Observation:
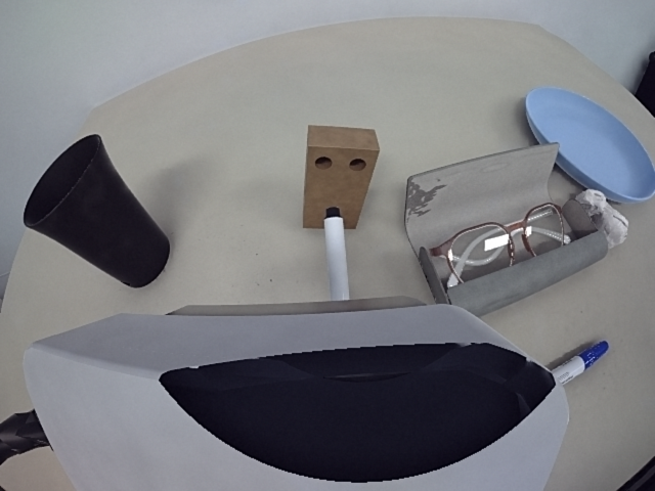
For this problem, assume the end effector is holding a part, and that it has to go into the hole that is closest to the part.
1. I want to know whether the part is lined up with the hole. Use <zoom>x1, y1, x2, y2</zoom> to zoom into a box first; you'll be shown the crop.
<zoom>230, 90, 420, 280</zoom>
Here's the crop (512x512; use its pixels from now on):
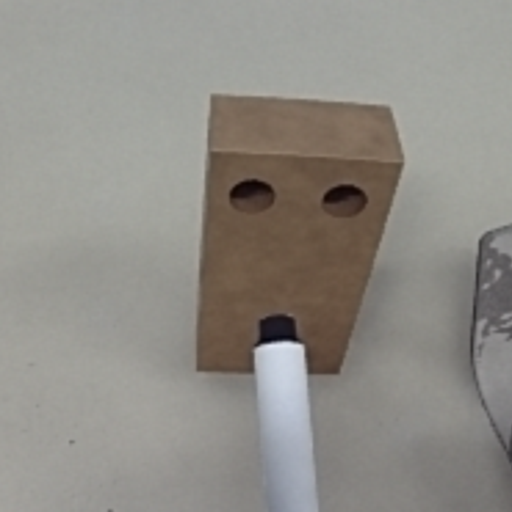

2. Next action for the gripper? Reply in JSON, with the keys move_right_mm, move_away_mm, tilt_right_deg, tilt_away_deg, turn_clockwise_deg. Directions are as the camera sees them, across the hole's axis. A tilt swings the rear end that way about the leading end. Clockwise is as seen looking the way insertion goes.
{"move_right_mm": -3.3, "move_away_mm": 2.0, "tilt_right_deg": -1, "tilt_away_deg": -22, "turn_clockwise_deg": 0}

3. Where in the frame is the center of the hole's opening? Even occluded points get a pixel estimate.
(252, 197)

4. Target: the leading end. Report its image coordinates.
(276, 319)

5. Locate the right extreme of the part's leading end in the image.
(296, 317)

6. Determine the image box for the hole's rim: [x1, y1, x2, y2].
[228, 179, 275, 213]

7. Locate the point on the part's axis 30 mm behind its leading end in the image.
(289, 478)

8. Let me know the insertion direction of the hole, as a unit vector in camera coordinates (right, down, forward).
[-0.05, -0.85, 0.52]

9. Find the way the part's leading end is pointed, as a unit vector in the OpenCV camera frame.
[-0.08, -0.98, 0.17]

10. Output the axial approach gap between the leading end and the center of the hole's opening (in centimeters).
3.62 cm

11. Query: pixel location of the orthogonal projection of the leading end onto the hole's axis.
(259, 326)

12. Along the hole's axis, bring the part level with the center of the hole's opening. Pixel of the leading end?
(266, 189)
